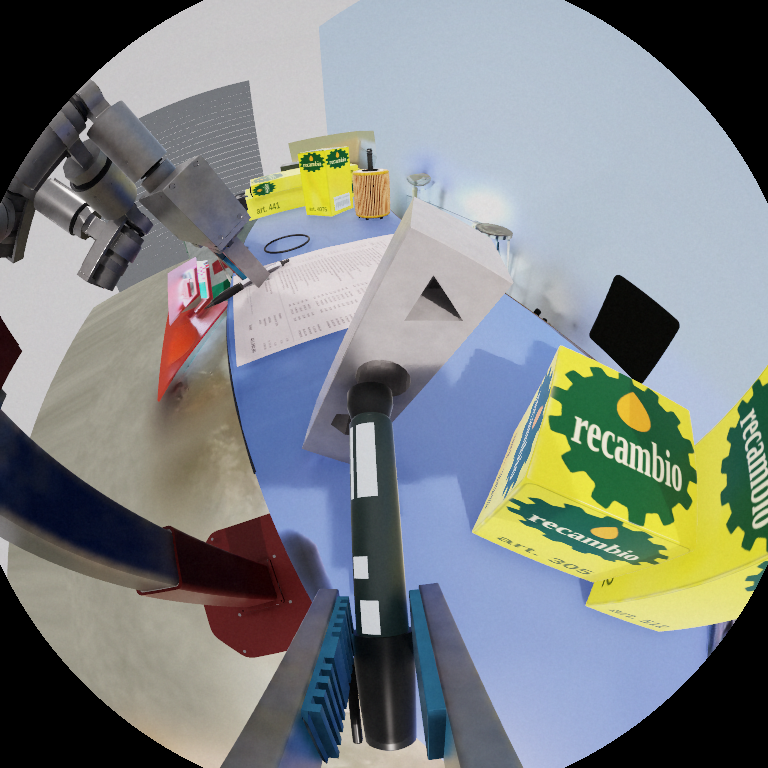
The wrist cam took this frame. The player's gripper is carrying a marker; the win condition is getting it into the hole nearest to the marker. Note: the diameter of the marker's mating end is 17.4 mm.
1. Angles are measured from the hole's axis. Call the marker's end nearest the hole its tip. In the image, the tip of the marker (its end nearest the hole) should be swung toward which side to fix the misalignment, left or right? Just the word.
right
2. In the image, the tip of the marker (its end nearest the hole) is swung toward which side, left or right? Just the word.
left
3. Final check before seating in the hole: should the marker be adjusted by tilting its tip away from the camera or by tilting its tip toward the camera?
It should be adjusted by tilting its tip 5° away from the camera.
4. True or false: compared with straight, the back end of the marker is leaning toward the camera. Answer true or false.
false
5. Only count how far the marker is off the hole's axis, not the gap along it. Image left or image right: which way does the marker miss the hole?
Image left
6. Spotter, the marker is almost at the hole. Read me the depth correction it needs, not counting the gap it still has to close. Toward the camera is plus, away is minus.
+6 mm
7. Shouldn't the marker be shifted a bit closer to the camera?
Yes
